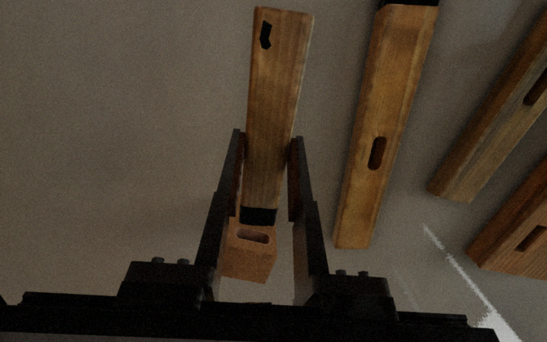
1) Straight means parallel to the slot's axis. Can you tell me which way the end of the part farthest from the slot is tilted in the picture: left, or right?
Left
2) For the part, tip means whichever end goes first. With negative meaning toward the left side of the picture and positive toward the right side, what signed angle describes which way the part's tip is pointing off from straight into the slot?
+9°
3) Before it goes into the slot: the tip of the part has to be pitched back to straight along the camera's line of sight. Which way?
Toward the lens
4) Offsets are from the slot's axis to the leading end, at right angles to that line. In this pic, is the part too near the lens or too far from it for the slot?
Too near
